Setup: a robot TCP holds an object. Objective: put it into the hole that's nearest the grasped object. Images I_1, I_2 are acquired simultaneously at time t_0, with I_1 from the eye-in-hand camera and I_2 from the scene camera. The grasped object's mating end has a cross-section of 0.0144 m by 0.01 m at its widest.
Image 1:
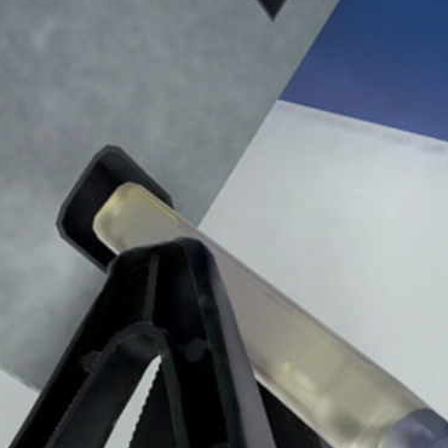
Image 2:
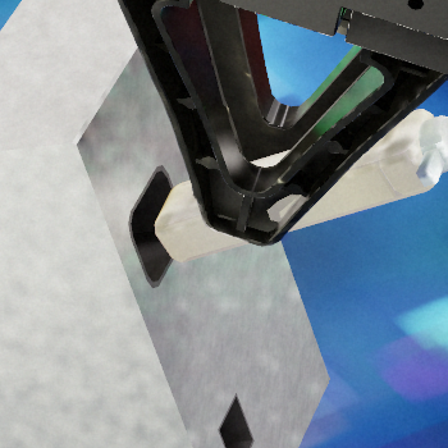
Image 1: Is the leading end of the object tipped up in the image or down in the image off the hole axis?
up
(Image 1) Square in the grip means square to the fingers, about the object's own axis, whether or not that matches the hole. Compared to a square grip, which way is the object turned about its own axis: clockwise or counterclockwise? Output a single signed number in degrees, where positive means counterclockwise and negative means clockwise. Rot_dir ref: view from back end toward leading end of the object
-1
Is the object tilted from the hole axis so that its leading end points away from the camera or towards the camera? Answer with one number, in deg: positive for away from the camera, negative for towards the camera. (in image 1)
2
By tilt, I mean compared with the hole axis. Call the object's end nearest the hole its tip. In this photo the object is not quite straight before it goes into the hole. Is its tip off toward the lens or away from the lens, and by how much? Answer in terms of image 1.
Away from the lens, 2°
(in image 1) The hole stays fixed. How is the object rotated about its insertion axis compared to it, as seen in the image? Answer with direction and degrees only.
counterclockwise 3 degrees
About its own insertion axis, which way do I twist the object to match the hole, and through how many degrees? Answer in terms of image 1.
Clockwise, through 3 degrees.
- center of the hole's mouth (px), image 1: (117, 215)
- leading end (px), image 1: (129, 219)
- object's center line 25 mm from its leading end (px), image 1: (230, 301)
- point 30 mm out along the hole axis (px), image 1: (264, 276)
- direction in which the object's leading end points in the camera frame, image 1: [-0.47, -0.40, 0.79]
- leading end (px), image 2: (171, 225)
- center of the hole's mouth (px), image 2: (157, 226)
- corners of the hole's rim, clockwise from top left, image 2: (161, 163), (186, 230), (153, 290), (127, 222)
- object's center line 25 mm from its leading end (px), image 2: (286, 191)
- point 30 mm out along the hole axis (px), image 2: (308, 212)
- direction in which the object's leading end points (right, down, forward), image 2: [-0.77, 0.26, 0.58]
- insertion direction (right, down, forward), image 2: [-0.87, 0.09, 0.49]
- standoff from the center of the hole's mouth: 0.0028 m
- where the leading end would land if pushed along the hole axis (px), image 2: (158, 227)
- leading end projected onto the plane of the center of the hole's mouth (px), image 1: (118, 214)
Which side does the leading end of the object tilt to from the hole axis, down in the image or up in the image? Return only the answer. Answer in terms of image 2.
down
